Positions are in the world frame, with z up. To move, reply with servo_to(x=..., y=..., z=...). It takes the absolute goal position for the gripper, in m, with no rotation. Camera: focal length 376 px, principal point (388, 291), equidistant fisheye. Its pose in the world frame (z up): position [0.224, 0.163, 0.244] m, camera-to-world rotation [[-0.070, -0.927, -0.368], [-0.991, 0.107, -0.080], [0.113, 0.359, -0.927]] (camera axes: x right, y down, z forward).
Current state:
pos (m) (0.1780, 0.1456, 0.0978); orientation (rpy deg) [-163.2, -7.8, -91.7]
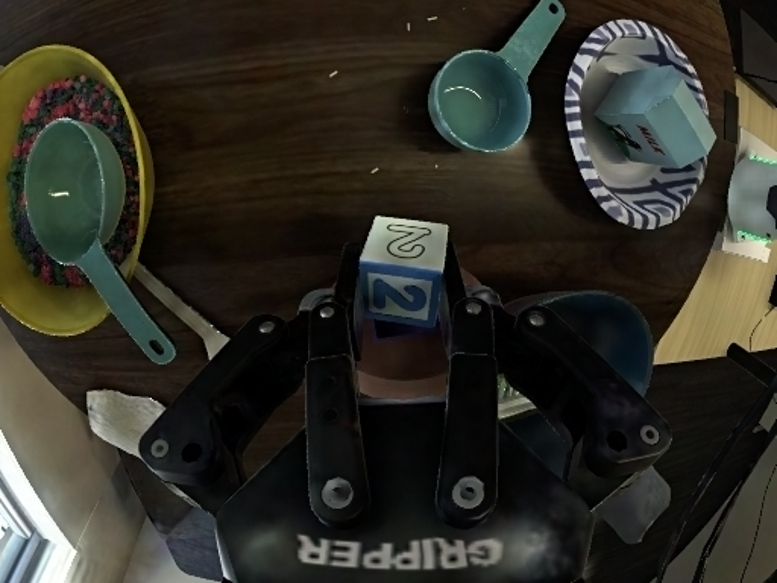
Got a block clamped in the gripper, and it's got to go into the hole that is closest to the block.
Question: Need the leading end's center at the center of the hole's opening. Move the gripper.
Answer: servo_to(x=0.1689, y=0.1432, z=0.0884)
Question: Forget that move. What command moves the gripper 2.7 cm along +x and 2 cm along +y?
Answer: servo_to(x=0.2050, y=0.1656, z=0.0978)
